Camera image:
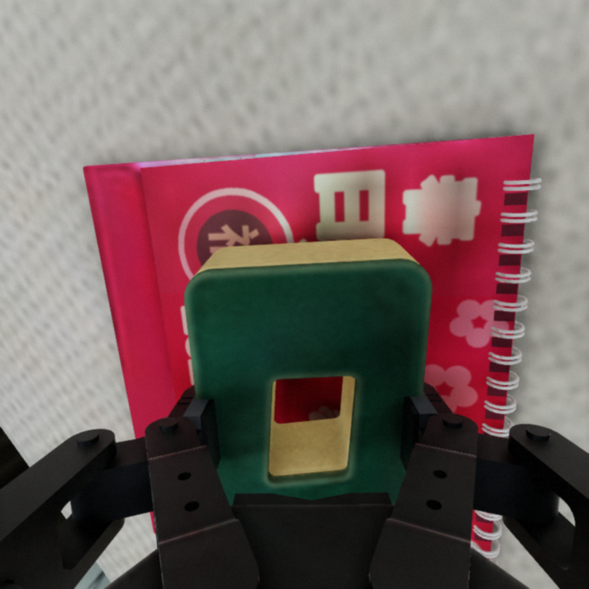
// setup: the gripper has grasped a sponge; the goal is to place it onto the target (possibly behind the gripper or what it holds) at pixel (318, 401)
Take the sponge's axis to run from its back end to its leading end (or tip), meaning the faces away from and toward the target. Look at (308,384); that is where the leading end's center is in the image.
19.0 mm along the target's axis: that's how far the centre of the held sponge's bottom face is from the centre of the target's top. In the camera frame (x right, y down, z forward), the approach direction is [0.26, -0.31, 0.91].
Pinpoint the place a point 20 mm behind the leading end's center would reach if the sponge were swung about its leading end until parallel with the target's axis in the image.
(294,413)
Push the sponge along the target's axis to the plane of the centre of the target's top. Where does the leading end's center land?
(318,361)
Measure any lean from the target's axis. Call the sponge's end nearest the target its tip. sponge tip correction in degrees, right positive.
14
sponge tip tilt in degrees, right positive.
-14
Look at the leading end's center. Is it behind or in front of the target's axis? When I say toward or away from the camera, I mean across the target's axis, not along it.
In front
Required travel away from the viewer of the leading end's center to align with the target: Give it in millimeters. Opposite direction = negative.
18.7
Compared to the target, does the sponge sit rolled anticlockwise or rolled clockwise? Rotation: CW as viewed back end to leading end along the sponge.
Clockwise
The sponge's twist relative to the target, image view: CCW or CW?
CW
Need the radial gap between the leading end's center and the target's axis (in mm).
19.9
